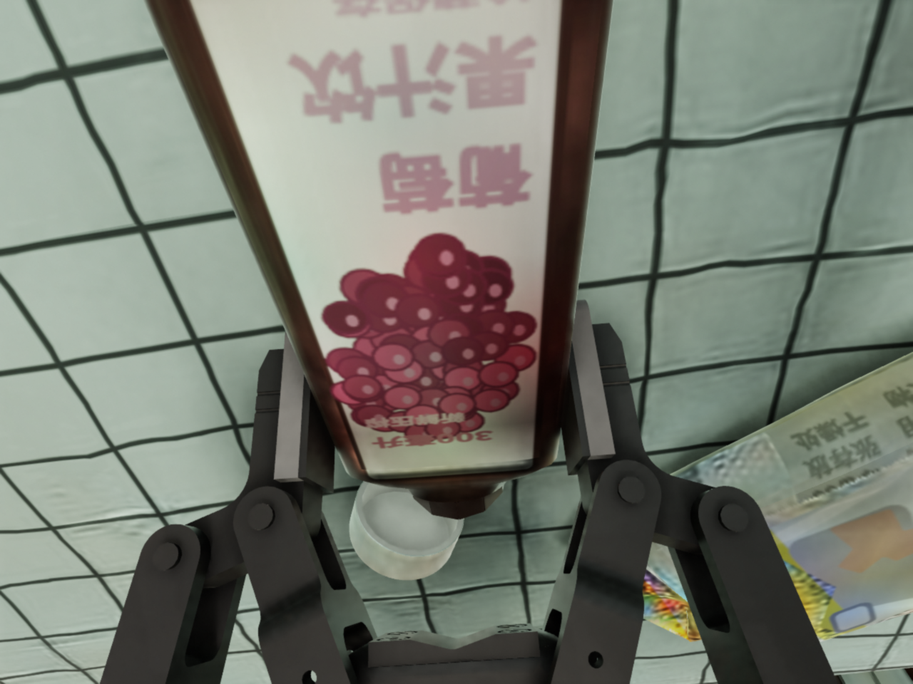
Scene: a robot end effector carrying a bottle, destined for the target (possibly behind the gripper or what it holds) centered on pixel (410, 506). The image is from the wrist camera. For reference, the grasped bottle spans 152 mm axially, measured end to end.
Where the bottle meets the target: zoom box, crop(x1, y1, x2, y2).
crop(160, 164, 680, 684)
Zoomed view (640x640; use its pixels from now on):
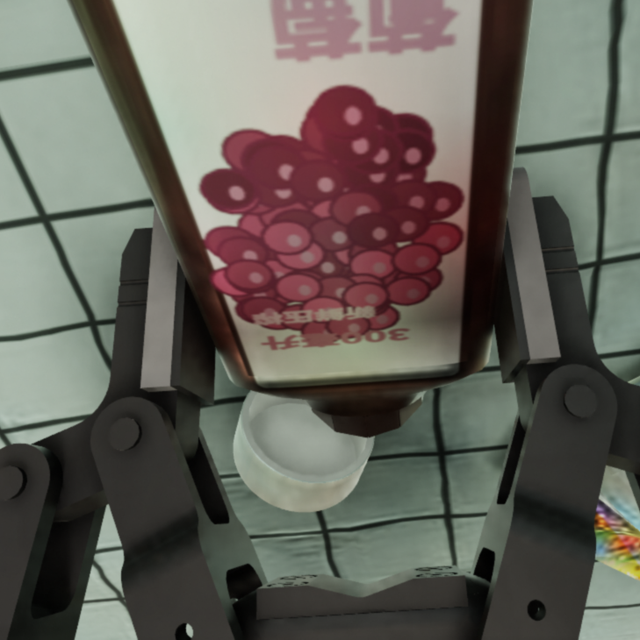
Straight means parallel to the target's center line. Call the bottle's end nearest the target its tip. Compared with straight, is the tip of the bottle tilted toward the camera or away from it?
The tip is tilted 18° away from the camera.
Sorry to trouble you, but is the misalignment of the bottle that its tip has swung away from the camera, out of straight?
Yes
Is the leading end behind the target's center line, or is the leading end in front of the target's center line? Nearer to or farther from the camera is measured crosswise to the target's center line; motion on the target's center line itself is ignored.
Behind
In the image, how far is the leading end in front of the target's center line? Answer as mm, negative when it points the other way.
-3.0
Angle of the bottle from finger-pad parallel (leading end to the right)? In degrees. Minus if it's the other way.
0
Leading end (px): (365, 380)
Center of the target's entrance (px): (309, 421)
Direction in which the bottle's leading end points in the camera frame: [0.07, 0.68, 0.73]
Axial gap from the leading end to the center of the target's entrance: 19.6 mm
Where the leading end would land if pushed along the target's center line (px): (346, 427)
